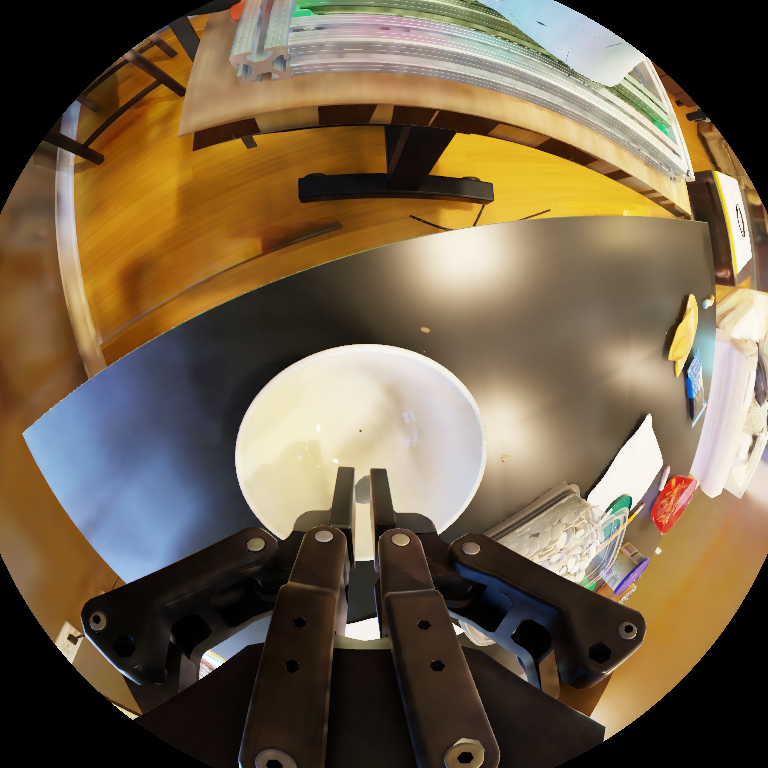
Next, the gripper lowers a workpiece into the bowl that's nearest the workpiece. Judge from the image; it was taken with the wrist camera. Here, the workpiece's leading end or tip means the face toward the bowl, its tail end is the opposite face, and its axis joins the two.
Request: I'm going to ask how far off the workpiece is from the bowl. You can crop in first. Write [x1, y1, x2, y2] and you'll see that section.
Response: [130, 280, 570, 720]
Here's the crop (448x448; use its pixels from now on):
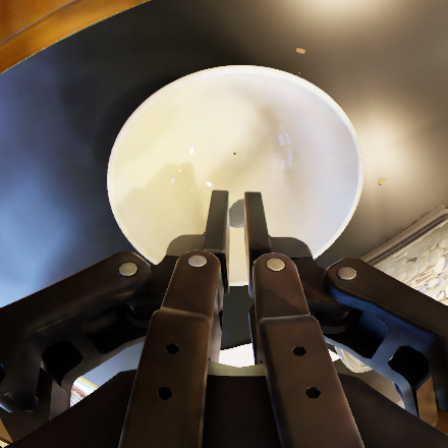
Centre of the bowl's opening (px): (240, 202)
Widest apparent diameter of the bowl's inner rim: 247 px
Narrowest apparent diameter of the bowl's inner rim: 208 px
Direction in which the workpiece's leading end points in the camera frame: [-0.12, -0.56, 0.82]
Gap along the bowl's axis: 6 mm
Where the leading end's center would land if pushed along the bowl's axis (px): (239, 203)

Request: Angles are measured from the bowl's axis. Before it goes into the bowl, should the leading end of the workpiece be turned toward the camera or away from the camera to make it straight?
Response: away

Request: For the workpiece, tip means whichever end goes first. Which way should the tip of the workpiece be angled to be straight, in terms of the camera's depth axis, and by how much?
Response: Away from the camera, 17.2°

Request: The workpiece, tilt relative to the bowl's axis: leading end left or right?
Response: Right

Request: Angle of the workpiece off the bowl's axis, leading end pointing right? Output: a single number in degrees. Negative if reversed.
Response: +4.0
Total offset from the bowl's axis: 1 mm
